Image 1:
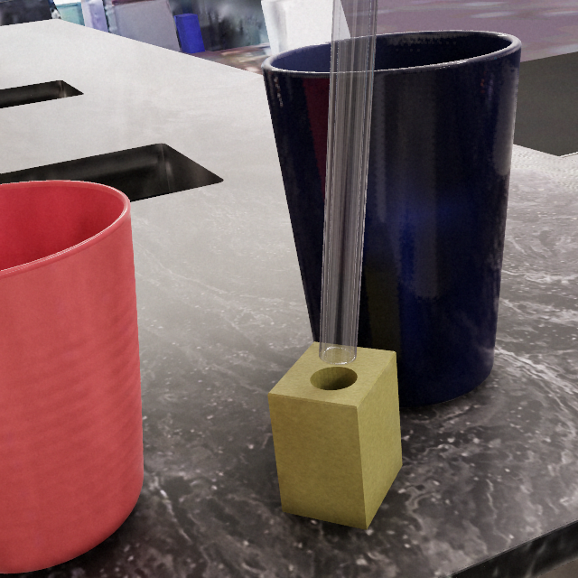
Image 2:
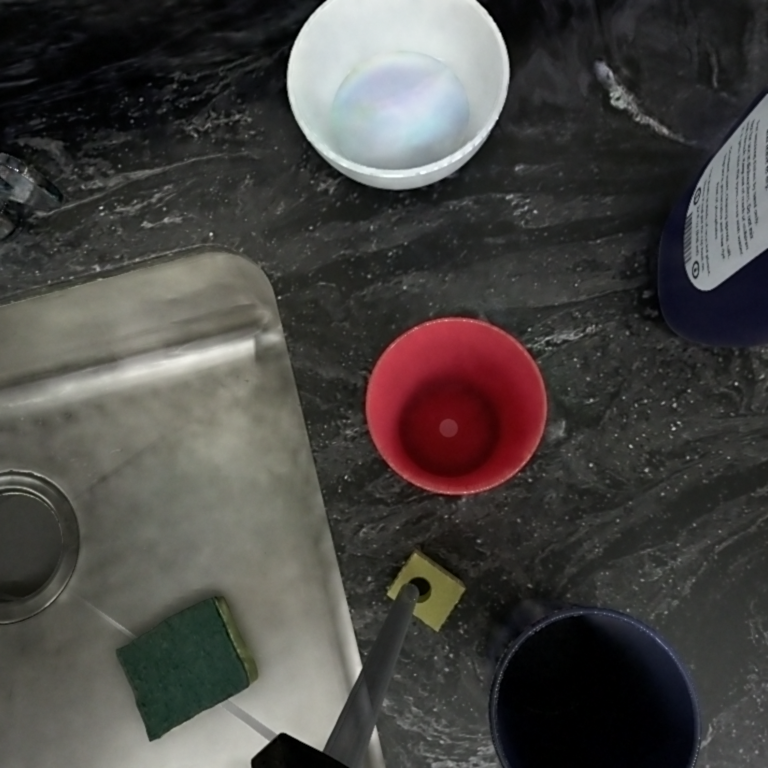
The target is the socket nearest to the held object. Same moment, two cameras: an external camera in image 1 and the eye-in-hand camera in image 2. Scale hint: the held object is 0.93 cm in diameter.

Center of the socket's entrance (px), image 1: (333, 378)
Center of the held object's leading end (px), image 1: (337, 355)
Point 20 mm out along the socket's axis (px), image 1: (327, 307)
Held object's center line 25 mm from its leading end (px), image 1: (342, 263)
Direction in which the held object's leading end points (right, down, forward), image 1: [-0.02, 0.90, 0.44]
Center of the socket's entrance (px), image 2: (418, 590)
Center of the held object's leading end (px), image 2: (408, 593)
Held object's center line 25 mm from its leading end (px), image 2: (403, 606)
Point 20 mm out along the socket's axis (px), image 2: (418, 594)
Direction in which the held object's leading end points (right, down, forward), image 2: [0.12, 0.08, 0.99]
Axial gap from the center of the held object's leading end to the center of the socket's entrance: 8.6 mm
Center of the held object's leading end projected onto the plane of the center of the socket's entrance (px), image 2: (409, 591)
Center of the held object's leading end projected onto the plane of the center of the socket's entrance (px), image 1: (340, 386)
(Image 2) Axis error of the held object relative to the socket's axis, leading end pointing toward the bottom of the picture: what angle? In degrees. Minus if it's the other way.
-6
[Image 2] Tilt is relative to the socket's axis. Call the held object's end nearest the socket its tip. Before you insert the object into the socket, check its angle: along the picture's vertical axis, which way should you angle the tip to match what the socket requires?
Down
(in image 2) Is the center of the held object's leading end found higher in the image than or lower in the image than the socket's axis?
Lower
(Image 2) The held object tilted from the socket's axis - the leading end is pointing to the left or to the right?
Right
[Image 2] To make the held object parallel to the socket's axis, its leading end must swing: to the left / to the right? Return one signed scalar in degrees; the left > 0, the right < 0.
+4
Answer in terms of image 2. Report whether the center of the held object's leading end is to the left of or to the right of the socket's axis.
Left
